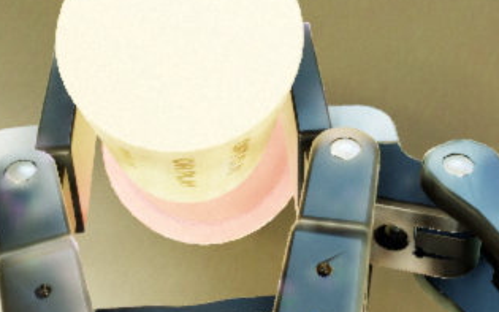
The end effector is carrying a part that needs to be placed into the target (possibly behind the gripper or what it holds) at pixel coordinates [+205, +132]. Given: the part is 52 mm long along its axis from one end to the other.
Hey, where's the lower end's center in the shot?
(190, 123)
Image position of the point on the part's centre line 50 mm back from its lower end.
(180, 35)
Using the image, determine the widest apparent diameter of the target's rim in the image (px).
179 px
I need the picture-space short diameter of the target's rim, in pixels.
171 px
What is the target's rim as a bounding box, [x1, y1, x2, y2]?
[117, 48, 292, 223]
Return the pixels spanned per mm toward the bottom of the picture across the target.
3.9
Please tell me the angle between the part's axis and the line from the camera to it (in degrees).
19 deg
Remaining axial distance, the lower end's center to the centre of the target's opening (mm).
Hard to tell when looking along the axis: probably 17 to 42 mm. A look from the side would help.
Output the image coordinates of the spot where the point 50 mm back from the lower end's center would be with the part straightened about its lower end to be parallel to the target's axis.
(160, 67)
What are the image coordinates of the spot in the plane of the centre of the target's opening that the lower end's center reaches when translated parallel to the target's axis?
(200, 141)
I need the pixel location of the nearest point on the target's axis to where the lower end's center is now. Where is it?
(196, 113)
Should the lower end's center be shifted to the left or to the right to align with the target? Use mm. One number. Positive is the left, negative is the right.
-1.4
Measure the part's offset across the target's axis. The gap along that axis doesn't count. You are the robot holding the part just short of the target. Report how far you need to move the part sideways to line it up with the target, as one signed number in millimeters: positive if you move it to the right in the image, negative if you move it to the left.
+1.4 mm
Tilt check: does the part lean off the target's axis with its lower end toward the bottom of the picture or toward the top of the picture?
down
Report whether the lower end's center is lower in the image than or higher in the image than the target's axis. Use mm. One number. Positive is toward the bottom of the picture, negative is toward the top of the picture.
+2.3
